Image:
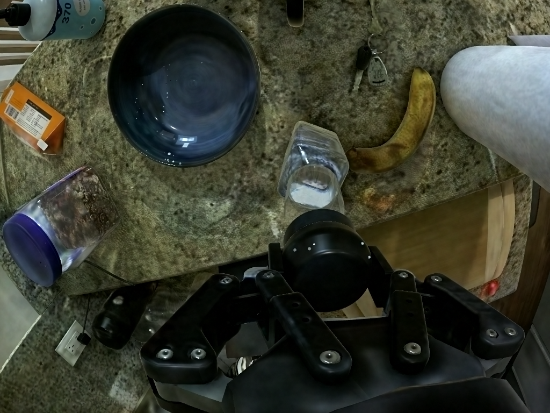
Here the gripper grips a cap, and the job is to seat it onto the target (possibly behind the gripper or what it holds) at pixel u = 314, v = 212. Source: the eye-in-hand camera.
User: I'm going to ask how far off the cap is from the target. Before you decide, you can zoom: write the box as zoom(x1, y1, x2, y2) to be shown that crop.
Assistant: zoom(240, 150, 430, 340)
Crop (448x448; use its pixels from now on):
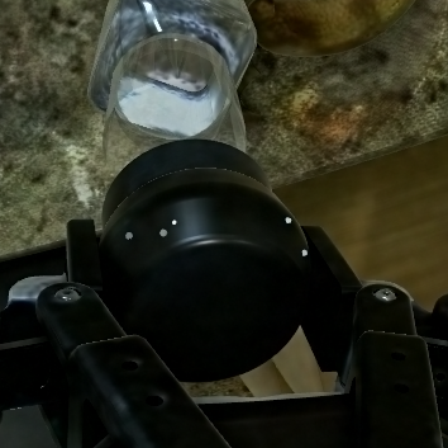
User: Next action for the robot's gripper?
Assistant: Swing the cap's tail end 5.4° to the left, pivoting on its leading end. Move the cap 3 mm to the left and 6 mm nearer to the camera. Then guide it straight on.
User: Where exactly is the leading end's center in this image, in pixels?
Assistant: [188, 215]
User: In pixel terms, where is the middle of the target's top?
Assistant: [174, 147]
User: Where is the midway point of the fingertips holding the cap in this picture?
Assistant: [192, 251]
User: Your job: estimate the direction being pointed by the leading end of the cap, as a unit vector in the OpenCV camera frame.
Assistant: [0.01, -0.45, 0.89]
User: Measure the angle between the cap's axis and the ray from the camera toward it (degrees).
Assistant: 35.0
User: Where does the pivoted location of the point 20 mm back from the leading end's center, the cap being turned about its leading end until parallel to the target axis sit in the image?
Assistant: [191, 262]
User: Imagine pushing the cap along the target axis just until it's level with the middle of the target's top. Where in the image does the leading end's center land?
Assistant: [185, 164]
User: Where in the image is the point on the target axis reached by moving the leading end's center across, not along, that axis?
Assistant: [176, 197]
